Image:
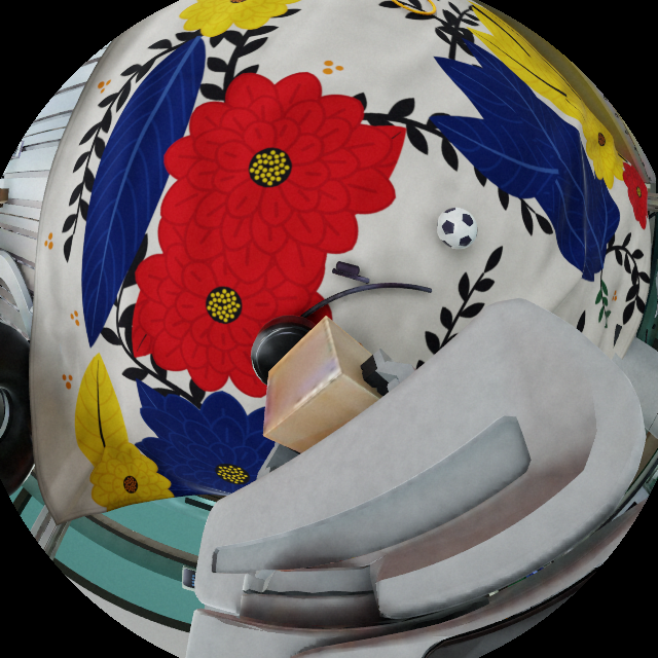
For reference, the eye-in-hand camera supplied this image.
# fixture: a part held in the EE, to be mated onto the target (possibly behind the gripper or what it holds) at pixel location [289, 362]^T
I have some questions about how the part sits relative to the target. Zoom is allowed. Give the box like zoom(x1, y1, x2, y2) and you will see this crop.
zoom(160, 220, 420, 480)
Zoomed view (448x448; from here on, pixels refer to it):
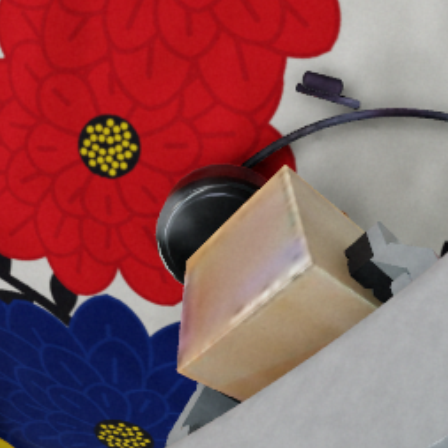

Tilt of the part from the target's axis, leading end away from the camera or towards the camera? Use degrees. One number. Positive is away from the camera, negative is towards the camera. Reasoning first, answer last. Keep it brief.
Leading end at [285, 254]
50 mm back along its center line: [304, 345]
If it were straight, that would be at [299, 330]
The difference has a component of 16.3 px away from the camera
At about 2.31 px/mm, that's 16.3 / 2.31 = 7.1 mm
Its rear end leans asin(7.1 / 50) = 8° that way, so its leading end points towards the camera
Answer: -8

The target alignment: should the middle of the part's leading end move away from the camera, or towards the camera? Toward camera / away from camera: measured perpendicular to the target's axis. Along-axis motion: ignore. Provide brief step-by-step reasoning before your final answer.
Leading end at [285, 254], target at [221, 245]
Gap along the axis ≈ 11.7 mm
Pushed straight on, it lands at [283, 240]
Its miss has a component of 2.8 px towards the camera
Scale that way ≈ 2.0 px/mm
Offset = 2.8 / 2.0 = 1.4 mm
Answer: Away

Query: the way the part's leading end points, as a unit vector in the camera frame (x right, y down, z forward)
[-0.13, -0.48, 0.87]

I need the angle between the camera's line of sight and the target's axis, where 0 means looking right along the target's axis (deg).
29
